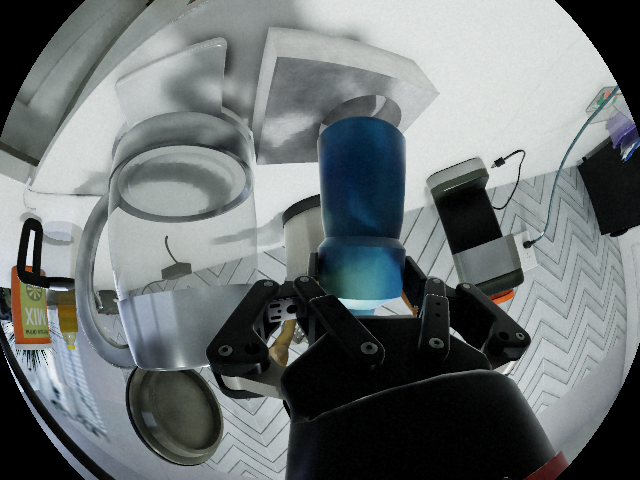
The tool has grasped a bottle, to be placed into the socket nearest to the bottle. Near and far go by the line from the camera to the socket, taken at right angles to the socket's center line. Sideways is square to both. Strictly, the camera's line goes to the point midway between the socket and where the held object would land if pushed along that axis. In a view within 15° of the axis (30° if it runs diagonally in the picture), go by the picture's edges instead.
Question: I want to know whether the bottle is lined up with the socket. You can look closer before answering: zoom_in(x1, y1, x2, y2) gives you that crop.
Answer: zoom_in(270, 90, 590, 410)
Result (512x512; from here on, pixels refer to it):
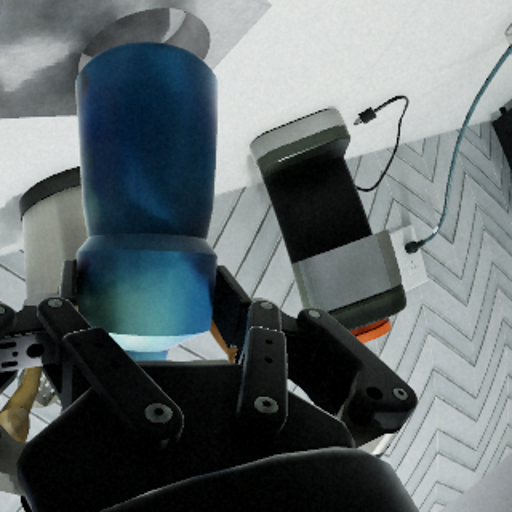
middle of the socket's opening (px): (146, 58)
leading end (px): (146, 79)
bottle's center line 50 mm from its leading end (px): (148, 170)
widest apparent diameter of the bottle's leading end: 132 px
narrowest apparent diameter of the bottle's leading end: 66 px
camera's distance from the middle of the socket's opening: 20.3 cm
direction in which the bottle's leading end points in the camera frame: [0.04, -0.99, 0.09]
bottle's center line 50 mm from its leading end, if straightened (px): (179, 163)
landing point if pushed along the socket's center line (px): (139, 61)
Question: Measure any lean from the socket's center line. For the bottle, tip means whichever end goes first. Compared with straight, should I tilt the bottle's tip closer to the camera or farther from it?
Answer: Farther from the camera.
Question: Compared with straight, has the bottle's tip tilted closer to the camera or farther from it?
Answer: Closer to the camera.
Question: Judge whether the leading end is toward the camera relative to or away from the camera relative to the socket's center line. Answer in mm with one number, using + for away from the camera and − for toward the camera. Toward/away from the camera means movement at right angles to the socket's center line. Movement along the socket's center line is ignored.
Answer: 0.4
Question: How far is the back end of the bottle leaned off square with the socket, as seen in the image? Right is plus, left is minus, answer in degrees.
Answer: -17.7°
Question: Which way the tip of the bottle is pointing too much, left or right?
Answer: It points too much to the right.
